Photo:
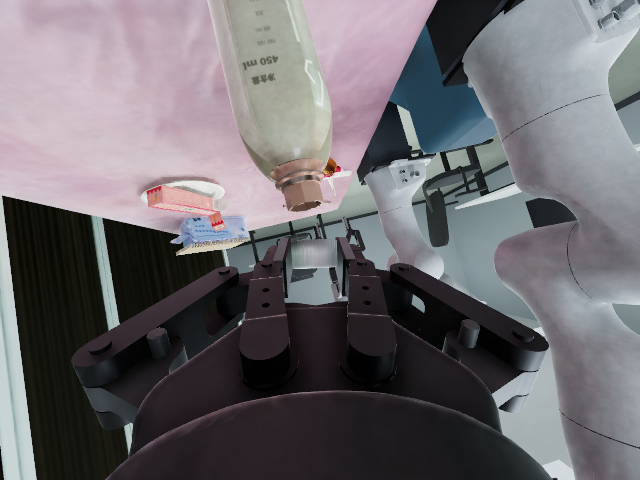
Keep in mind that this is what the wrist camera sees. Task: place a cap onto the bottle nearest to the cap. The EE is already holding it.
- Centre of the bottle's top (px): [306, 206]
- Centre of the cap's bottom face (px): [314, 241]
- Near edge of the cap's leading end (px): [313, 239]
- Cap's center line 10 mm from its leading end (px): [314, 257]
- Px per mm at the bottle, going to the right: 1.6
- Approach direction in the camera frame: [-0.24, -0.97, 0.09]
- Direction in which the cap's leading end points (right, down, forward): [-0.04, -0.99, 0.10]
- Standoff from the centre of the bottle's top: 22.7 mm
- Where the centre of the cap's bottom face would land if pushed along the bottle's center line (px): [305, 207]

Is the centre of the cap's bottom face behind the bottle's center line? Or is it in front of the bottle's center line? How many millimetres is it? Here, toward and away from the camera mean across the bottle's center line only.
Can't tell exactly from this view: probably between 3.0 mm in front and 8.0 mm behind. A closer look or another angle would help.

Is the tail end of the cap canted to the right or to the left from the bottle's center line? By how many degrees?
12° left
